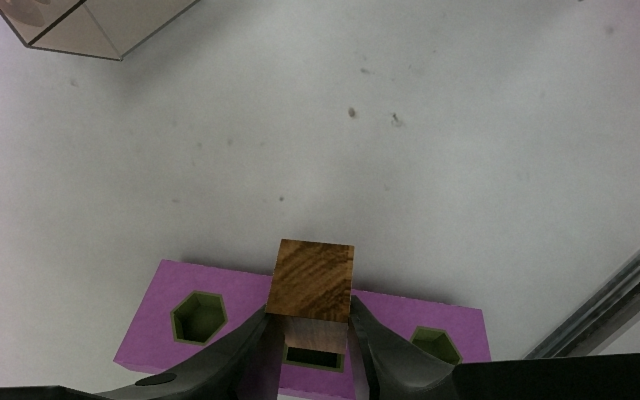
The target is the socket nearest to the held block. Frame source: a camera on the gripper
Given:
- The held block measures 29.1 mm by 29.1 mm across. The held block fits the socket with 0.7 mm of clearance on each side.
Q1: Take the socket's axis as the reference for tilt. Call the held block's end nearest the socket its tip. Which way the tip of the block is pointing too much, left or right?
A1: It points too much to the right.

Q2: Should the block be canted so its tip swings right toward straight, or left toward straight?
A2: Left

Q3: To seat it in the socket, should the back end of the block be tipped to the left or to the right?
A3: right

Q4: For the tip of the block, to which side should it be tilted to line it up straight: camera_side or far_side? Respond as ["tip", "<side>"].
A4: ["tip", "camera_side"]

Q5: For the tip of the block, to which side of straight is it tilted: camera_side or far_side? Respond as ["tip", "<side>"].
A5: ["tip", "far_side"]

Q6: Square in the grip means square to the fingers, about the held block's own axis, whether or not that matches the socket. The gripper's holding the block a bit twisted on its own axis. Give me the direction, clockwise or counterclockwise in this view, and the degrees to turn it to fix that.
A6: Counterclockwise, 9°

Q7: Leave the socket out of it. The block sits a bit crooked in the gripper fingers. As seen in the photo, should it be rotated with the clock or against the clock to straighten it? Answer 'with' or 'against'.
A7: against
